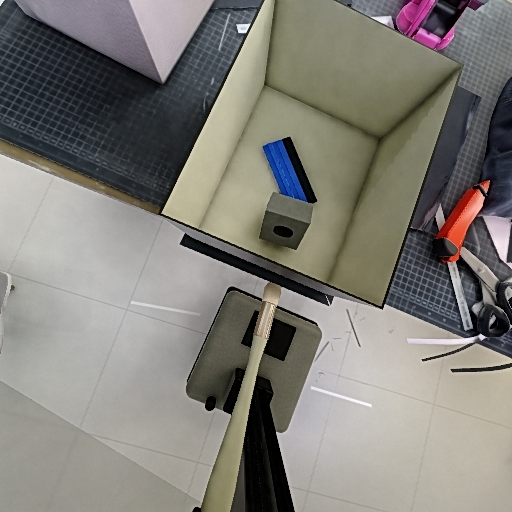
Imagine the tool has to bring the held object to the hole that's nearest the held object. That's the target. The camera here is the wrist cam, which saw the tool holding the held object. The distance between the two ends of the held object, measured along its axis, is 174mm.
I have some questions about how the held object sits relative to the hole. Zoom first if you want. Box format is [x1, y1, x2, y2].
[190, 200, 370, 380]
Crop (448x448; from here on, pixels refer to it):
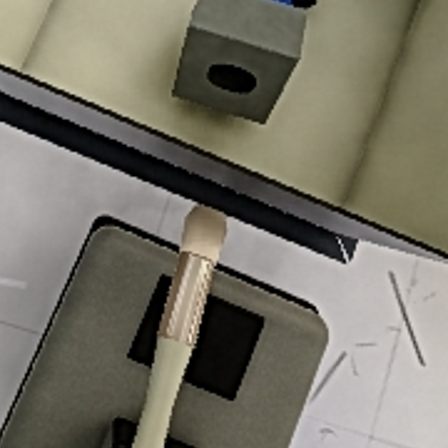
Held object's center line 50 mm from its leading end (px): (173, 347)
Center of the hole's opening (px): (231, 78)
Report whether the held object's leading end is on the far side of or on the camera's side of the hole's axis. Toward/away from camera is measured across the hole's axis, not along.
Far side
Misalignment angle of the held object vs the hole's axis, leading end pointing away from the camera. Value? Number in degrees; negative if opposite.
2
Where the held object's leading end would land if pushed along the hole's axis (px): (240, 90)
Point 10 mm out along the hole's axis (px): (226, 94)
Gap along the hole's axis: 64 mm
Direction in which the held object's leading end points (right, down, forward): [0.28, -0.74, 0.61]
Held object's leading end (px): (209, 211)
